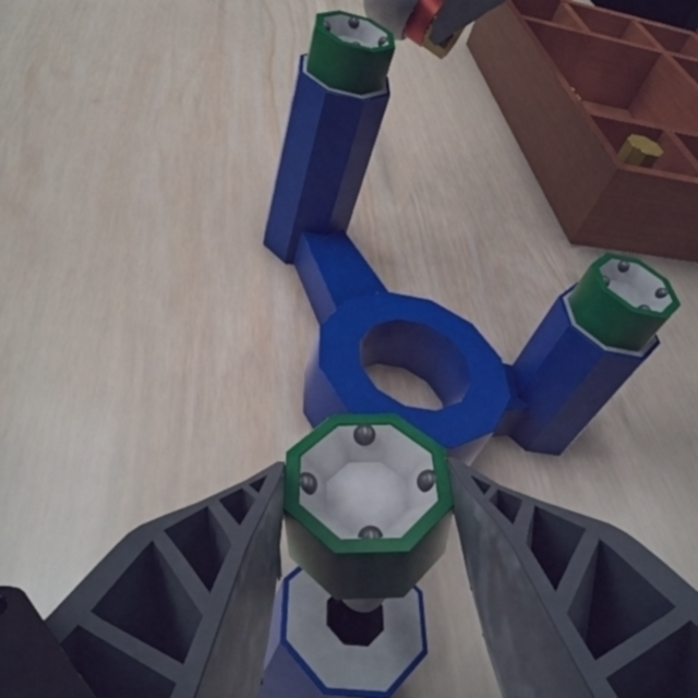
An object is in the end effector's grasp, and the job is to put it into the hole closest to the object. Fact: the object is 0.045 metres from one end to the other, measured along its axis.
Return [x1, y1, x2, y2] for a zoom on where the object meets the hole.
[280, 470, 480, 670]
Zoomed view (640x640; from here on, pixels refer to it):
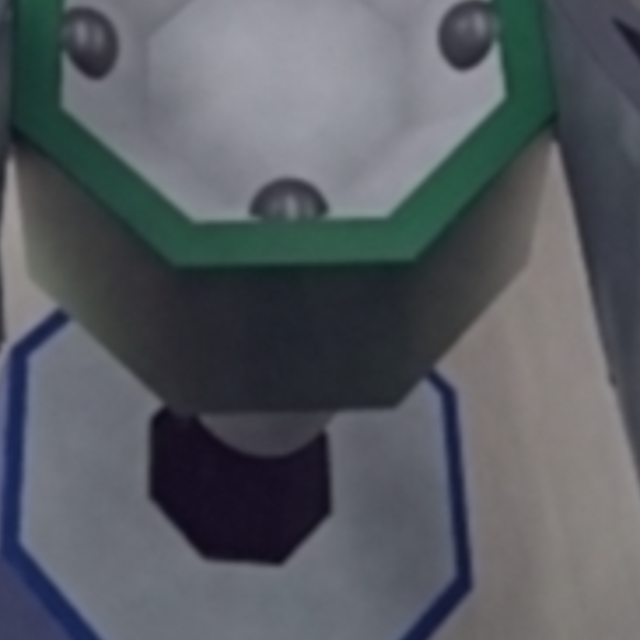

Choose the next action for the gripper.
Tilt the object's top 15° to the right and 3° toward the bottom of the picture, pivoting on its bottom. Shift the object 1 mm to the right and 1 mm toward the bottom of the picture. Then guide it straight in.
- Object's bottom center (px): (265, 390)
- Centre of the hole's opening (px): (240, 465)
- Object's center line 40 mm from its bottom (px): (277, 71)
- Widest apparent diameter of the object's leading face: 148 px
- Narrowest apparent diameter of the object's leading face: 140 px
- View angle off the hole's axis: 26°
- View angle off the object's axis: 26°
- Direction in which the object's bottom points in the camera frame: [0.00, 0.72, 0.69]
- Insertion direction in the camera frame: [-0.25, 0.66, 0.71]
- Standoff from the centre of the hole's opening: 12 mm
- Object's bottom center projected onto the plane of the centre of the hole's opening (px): (221, 455)
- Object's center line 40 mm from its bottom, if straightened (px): (451, 116)
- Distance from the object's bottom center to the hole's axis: 2 mm
